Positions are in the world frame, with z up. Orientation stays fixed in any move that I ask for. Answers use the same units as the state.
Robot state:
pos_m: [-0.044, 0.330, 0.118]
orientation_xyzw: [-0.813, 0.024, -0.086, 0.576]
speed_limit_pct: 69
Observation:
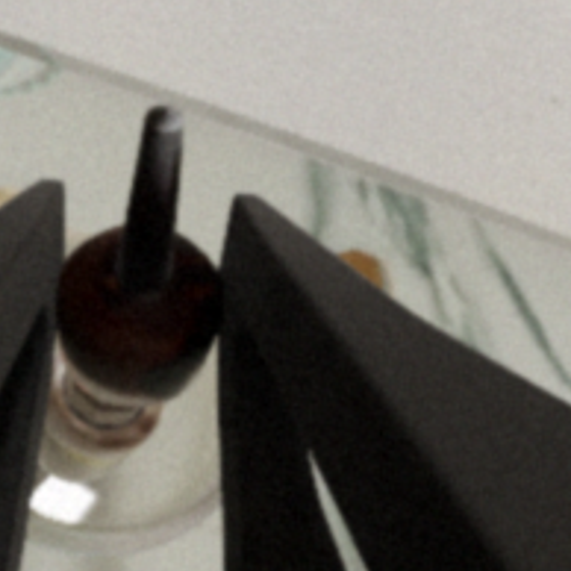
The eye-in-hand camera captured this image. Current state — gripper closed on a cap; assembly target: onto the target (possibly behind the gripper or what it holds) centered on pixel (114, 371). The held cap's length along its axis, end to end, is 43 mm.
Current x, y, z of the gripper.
[-0.044, 0.330, 0.118]
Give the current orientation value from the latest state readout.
[-0.813, 0.024, -0.086, 0.576]
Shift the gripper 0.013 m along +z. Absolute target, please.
[-0.044, 0.330, 0.131]
